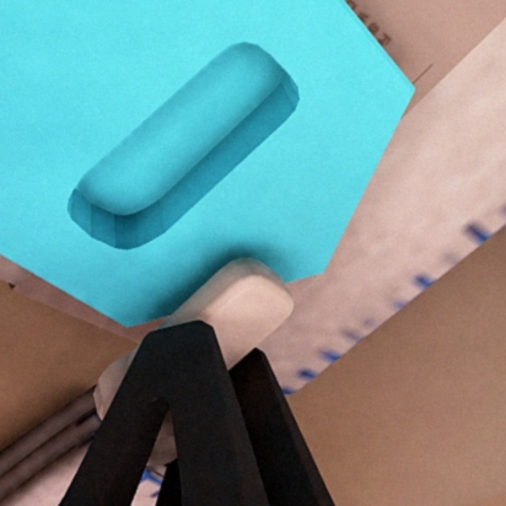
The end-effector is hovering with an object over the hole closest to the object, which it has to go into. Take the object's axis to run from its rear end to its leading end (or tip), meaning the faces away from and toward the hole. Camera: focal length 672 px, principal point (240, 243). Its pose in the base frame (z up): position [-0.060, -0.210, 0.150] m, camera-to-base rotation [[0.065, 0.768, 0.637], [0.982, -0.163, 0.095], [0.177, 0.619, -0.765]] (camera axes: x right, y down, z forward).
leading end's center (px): (186, 336)
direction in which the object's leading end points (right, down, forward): [-0.31, -0.60, 0.74]
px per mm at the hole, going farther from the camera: 4.9
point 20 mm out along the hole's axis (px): (193, 223)
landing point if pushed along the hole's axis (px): (182, 316)

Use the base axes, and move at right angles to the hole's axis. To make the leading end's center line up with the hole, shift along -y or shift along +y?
+y

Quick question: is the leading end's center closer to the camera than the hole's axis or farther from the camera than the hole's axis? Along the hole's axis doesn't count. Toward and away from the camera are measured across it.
farther

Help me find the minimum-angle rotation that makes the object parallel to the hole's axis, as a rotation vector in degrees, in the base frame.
[8, -1, 0]

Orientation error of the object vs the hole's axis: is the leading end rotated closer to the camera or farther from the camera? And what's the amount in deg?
closer, 1°

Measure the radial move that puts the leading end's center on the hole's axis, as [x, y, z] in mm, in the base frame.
[-39.6, 4.2, 0.0]

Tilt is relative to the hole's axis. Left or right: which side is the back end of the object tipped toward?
Right

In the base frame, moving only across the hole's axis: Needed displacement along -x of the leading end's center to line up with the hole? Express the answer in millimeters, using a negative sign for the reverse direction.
40
